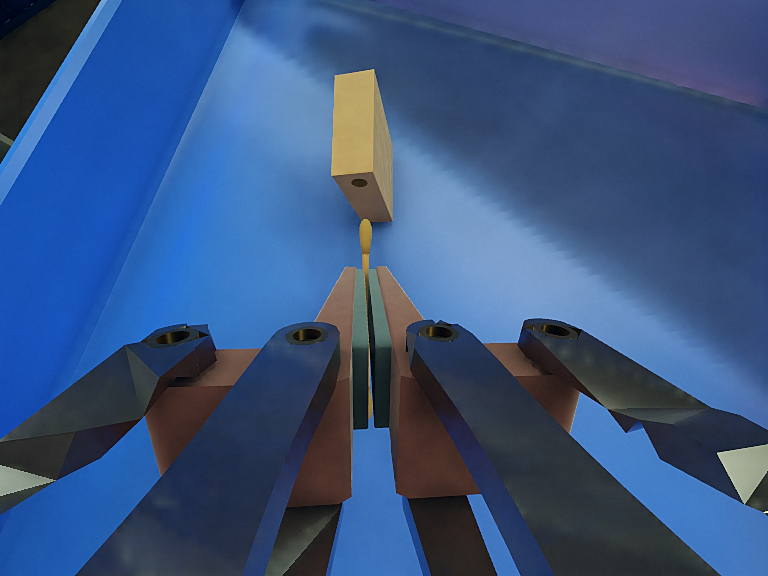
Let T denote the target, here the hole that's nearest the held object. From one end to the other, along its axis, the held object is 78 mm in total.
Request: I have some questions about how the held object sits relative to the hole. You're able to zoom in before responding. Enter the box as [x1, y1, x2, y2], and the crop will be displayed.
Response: [270, 150, 440, 320]
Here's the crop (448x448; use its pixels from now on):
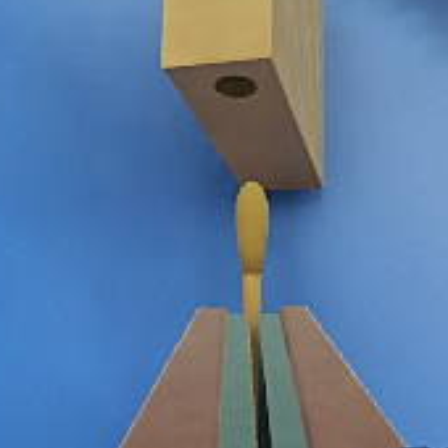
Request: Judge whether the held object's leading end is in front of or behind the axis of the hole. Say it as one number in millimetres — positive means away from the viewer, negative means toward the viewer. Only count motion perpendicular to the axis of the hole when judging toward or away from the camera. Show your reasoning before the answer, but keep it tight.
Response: Leading end at (251, 182), hole at (235, 86)
Gap along the axis ≈ 12.7 mm
Pushed straight in, it lands at (253, 101)
Its miss has a component of 13.8 px away from the viewer
Scale that way ≈ 3.5 px/mm
Offset = 13.8 / 3.5 = 3.9 mm
Answer: 3.9
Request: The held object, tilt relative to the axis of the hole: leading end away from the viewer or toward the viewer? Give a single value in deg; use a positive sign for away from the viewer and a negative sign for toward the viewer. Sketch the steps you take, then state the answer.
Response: If it were straight, the held object would be seen about 67° from end-on
It's seen about 79° from end-on
Its back end leans 79 - 67 = 12° away from the viewer, so its leading end points toward the viewer
Answer: -12
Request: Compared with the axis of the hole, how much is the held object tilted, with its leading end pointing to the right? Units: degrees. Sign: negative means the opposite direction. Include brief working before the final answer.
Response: Leading end at (251, 182)
20 mm back along its center line: (252, 320)
If it were straight, that would be at (249, 317)
The difference has a component of 3.2 px to the right
At about 6.99 px/mm, that's 3.2 / 6.99 = 0.5 mm
Its back end leans asin(0.5 / 20) = 1° that way, so its leading end points to the left
Answer: -1
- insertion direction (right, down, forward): [0.00, -0.99, 0.16]
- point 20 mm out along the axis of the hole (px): (233, 221)
